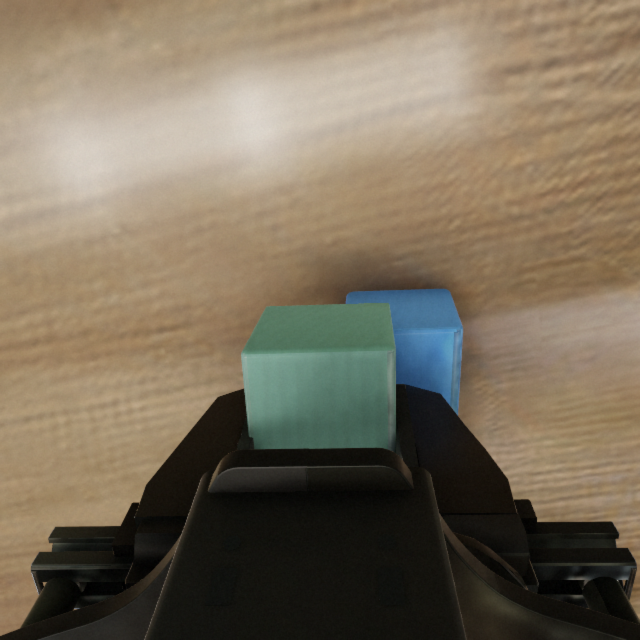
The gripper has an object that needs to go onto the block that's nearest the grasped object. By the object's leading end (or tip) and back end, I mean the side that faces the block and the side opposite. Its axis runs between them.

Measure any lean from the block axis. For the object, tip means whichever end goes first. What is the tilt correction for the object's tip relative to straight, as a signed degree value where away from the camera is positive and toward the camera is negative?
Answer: -4°

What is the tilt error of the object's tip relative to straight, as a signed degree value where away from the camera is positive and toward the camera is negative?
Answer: +4°

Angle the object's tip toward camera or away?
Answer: toward

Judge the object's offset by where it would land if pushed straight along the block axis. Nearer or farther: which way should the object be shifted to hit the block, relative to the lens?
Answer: Farther

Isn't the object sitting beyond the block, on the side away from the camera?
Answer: No

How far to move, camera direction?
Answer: 7.5 mm away from the camera.

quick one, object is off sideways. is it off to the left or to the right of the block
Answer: to the left

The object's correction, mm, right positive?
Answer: 18.1 mm

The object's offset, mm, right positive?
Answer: -18.1 mm
